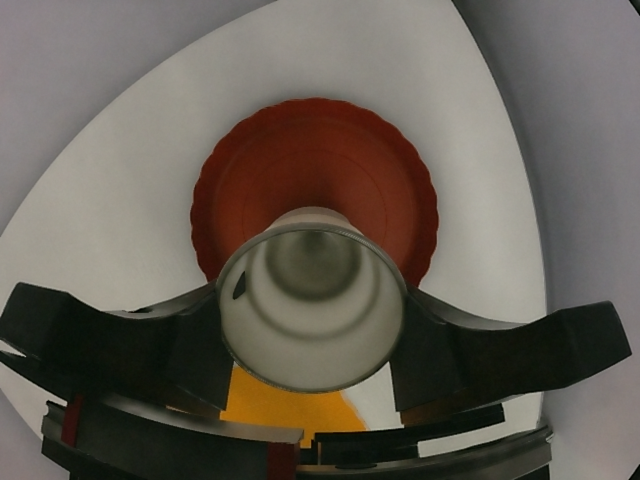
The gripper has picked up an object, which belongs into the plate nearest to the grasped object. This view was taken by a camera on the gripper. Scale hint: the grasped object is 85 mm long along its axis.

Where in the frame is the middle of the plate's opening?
(314, 230)
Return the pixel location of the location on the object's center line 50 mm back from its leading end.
(311, 287)
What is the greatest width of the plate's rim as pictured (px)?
244 px
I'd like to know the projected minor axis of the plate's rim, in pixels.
239 px
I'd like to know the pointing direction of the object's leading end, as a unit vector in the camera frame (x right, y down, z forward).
[-0.01, -0.25, 0.97]
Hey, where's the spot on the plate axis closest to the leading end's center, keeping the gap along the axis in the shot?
(314, 231)
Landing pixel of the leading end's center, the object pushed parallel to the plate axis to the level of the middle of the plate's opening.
(312, 255)
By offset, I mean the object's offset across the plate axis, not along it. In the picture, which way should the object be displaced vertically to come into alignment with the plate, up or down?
Up
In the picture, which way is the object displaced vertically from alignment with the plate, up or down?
Down
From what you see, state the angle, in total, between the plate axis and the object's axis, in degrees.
0.7°
